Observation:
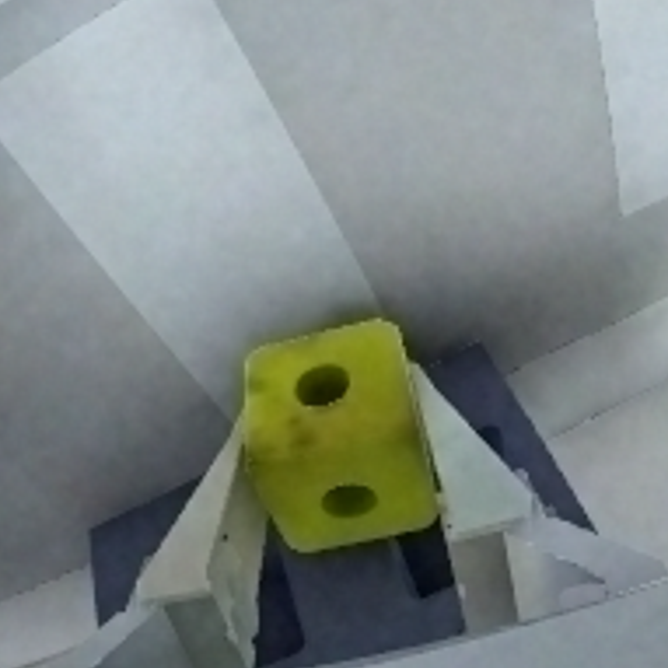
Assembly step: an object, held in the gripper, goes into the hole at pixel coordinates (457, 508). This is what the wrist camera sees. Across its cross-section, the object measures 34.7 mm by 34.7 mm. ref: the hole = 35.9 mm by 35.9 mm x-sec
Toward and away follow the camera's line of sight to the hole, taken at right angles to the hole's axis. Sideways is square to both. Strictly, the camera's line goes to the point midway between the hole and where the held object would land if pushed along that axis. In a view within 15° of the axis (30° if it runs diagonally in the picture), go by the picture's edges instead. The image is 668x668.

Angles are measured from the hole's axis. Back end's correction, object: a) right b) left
b
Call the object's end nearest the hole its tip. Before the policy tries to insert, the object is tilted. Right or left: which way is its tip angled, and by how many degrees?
Left, 7.0 degrees
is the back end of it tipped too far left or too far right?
right
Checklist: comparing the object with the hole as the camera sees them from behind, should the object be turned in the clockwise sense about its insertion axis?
No
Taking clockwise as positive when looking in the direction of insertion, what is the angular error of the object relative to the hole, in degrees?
11.2°
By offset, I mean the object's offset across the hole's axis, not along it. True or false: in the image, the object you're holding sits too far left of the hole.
True
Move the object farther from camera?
No
